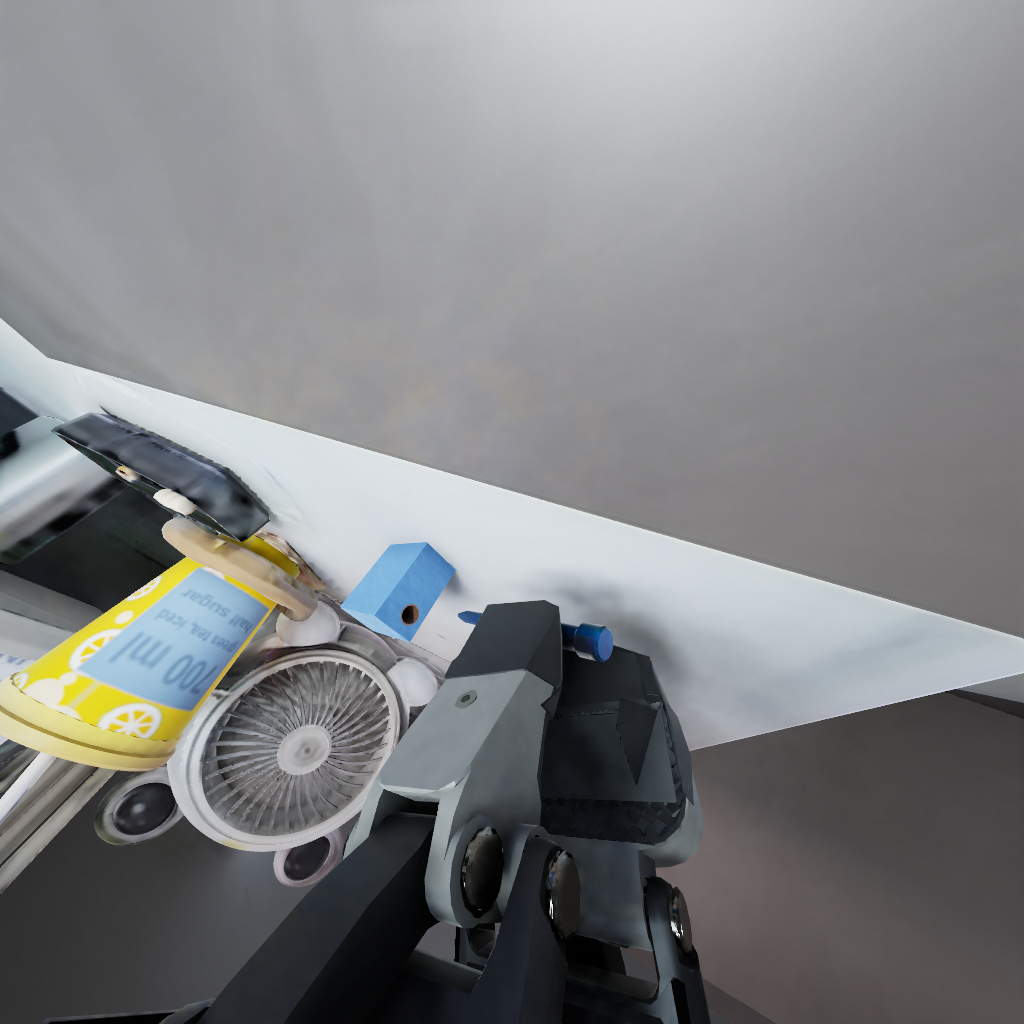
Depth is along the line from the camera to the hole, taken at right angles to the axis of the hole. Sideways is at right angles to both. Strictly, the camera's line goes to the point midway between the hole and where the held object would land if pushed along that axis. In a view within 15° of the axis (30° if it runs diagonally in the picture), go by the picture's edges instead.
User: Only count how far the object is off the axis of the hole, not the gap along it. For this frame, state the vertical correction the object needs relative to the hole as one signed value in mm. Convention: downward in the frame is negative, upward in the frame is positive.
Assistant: -3.1 mm
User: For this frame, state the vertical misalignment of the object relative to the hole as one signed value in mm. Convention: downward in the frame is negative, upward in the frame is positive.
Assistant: +3.1 mm
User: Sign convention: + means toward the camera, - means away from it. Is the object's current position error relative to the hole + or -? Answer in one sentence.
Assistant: The error is -.
